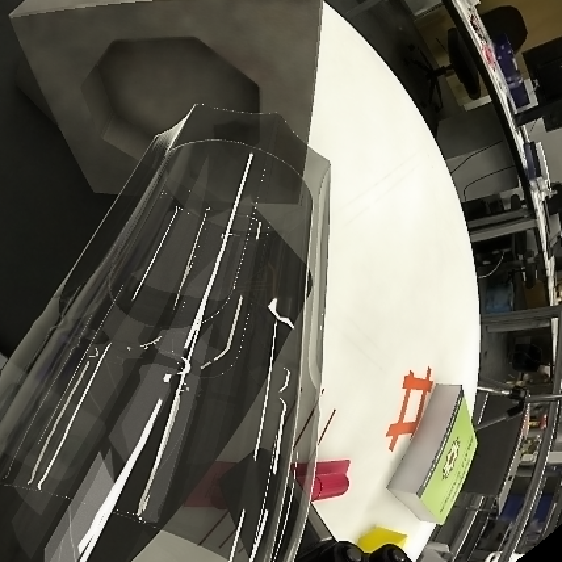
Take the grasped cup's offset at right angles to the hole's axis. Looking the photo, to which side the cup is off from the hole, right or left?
Right
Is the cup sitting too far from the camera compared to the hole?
Yes
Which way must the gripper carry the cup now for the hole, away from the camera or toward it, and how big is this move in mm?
Toward the camera, 4.5 mm.
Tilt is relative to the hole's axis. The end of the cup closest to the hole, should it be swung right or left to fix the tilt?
It should be swung left.
